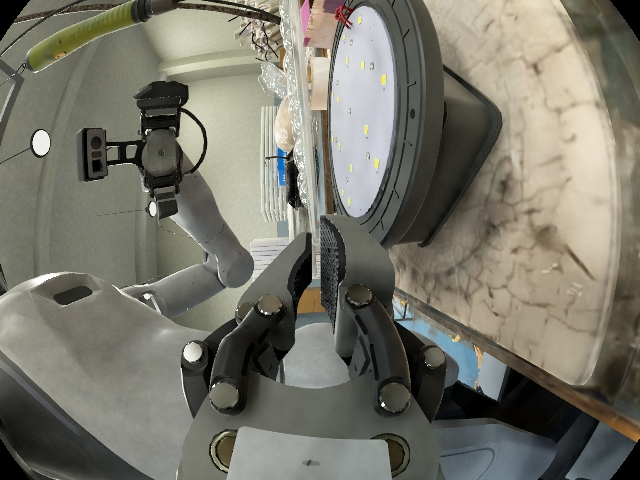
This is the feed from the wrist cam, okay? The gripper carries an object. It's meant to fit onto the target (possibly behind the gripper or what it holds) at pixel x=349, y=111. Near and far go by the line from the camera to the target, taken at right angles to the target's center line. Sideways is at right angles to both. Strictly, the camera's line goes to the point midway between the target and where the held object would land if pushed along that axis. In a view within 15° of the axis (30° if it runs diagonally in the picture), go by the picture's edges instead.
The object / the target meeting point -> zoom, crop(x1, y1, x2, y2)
crop(150, 0, 500, 350)
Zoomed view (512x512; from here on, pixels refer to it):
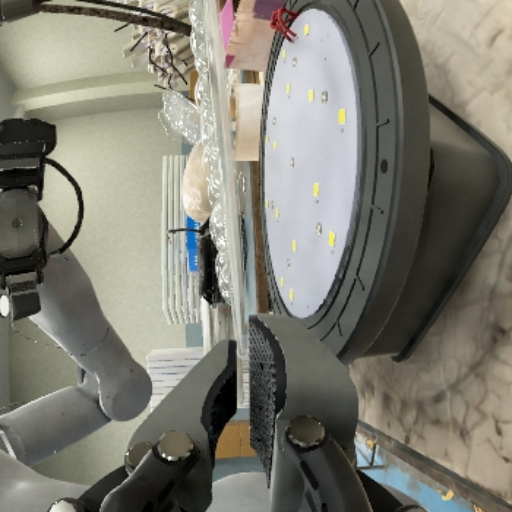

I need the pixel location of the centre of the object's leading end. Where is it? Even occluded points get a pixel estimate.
(222, 144)

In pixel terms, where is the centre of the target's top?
(291, 162)

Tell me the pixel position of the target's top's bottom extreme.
(284, 306)

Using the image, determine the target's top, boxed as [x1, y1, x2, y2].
[263, 8, 354, 318]

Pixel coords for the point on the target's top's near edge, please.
(353, 173)

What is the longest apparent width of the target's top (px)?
310 px

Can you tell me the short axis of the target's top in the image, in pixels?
91 px

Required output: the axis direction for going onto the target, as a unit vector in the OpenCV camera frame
[0.99, -0.06, 0.13]

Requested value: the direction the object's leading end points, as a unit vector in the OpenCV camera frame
[0.99, -0.12, 0.03]

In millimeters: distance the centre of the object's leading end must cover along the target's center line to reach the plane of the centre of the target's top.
33.9 mm

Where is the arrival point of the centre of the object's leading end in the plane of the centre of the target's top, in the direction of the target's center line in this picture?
(293, 146)

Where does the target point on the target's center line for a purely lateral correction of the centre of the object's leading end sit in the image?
(222, 161)

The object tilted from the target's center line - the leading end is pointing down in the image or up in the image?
Up

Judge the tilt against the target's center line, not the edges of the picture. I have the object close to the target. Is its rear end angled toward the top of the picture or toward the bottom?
Bottom

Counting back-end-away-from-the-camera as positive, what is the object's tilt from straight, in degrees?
3 degrees

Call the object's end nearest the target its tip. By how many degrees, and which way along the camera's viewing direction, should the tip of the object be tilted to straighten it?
3° away from the camera

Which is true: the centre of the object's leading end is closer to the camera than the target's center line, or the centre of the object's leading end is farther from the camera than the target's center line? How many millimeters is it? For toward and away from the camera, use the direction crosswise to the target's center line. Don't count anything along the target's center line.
Unclear from this view: somewhere between 6.0 mm closer and 6.0 mm farther. A closer look or another angle would help.
